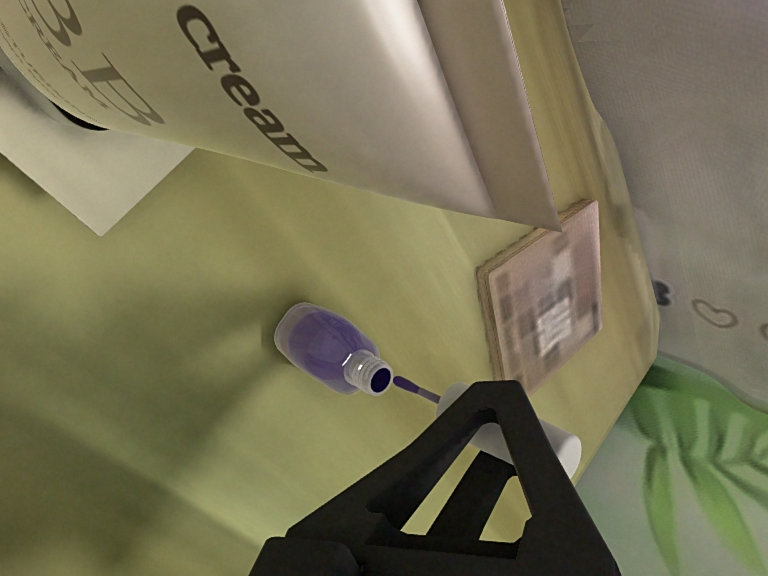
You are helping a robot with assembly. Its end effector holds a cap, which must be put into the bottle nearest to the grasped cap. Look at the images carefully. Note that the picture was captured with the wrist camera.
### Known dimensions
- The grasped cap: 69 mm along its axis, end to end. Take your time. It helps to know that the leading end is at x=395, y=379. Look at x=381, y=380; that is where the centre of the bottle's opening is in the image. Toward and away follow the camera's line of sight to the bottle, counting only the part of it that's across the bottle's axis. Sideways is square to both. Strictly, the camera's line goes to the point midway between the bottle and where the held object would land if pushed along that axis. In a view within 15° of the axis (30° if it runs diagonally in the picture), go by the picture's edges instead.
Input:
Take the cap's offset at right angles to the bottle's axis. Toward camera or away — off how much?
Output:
6.1 mm away from the camera.
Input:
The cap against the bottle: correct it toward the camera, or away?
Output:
toward the camera
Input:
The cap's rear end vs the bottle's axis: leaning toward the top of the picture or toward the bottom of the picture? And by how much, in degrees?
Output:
up, 4 degrees
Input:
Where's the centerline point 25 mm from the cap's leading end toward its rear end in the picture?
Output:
x=447, y=404
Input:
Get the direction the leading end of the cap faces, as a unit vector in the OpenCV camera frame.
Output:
[-0.66, -0.20, 0.72]
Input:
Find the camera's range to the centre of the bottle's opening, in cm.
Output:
19.5 cm
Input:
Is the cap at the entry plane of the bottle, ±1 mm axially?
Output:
yes
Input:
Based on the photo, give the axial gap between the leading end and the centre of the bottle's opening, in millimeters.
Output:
0.3 mm
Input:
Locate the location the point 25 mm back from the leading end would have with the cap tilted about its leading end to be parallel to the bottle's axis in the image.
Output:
x=445, y=409
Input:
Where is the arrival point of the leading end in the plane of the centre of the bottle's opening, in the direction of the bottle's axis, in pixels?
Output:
x=395, y=379
